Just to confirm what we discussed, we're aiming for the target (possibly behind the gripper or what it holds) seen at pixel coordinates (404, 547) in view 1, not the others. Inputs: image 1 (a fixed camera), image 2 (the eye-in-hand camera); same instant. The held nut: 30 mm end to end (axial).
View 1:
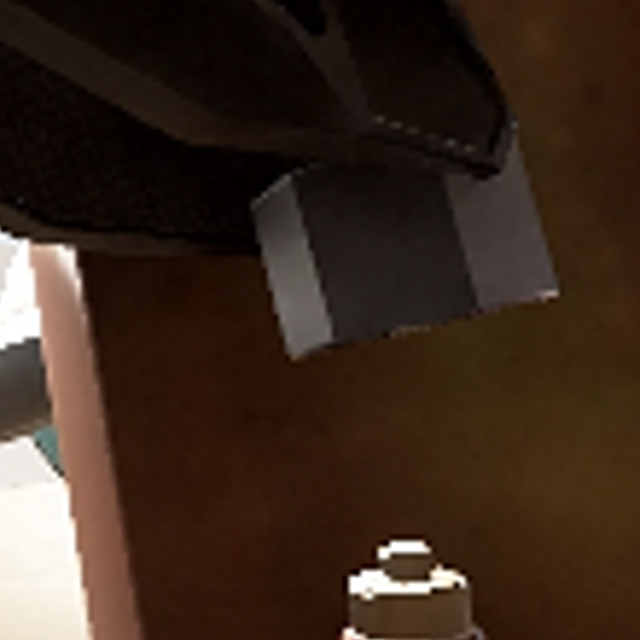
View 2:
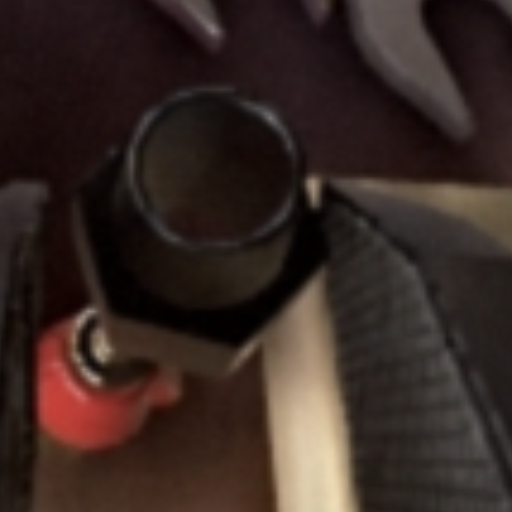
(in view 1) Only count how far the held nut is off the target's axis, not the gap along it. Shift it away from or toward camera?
Away

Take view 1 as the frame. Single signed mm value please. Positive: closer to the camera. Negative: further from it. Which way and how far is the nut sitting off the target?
1

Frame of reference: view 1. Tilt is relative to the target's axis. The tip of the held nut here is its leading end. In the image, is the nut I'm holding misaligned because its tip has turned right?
Yes

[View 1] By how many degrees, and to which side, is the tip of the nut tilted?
9.7° to the right

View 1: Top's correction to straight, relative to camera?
4.8° toward the camera.

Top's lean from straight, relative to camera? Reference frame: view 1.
4.8° away from the camera.

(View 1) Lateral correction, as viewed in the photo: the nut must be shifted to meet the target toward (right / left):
Left

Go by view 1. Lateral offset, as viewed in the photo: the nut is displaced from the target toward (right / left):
Right

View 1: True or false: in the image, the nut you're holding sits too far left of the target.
False
